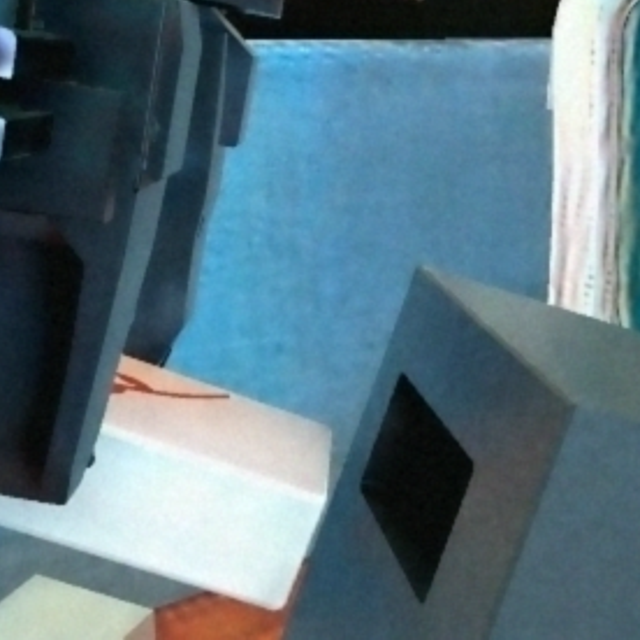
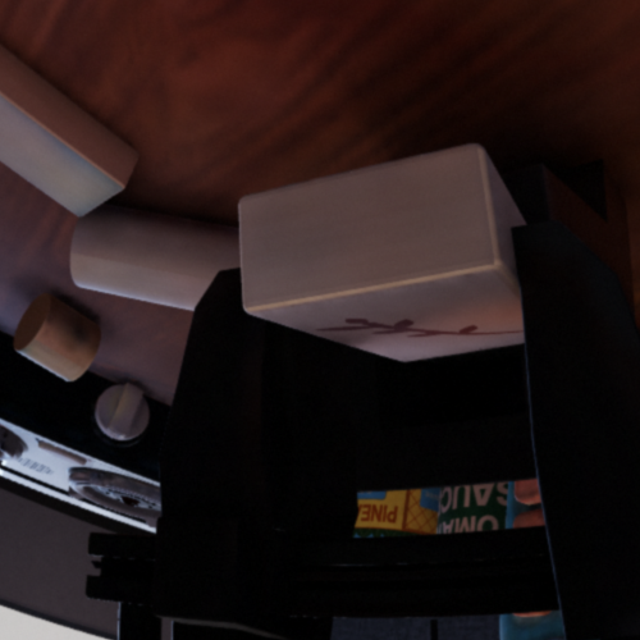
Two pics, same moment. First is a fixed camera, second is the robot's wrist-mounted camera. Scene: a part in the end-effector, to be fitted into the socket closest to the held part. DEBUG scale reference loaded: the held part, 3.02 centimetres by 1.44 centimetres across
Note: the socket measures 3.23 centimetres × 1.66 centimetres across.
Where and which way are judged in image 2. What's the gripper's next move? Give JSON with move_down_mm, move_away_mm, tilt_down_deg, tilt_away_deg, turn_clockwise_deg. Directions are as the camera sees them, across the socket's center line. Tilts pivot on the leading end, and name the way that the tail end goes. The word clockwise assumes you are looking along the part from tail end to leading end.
{"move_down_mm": 13.8, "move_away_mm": 6.1, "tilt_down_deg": 3, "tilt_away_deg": 13, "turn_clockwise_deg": 1}
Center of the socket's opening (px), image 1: (410, 477)
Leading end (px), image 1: (310, 511)
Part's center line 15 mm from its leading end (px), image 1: (194, 473)
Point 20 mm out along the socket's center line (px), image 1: (247, 440)
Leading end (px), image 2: (474, 313)
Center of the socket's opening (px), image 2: (446, 380)
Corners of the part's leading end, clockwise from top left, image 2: (393, 289), (548, 260), (560, 337), (401, 363)
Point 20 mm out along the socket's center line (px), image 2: (392, 373)
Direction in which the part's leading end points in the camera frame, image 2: [0.30, 0.27, 0.91]
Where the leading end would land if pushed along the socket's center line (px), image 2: (489, 318)
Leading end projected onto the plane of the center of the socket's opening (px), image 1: (361, 522)
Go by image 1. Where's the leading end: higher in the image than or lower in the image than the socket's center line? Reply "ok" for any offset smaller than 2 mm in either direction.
Lower
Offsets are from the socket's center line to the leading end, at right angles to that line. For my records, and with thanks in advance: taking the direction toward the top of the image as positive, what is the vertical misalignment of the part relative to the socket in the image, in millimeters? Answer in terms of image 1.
-6 mm
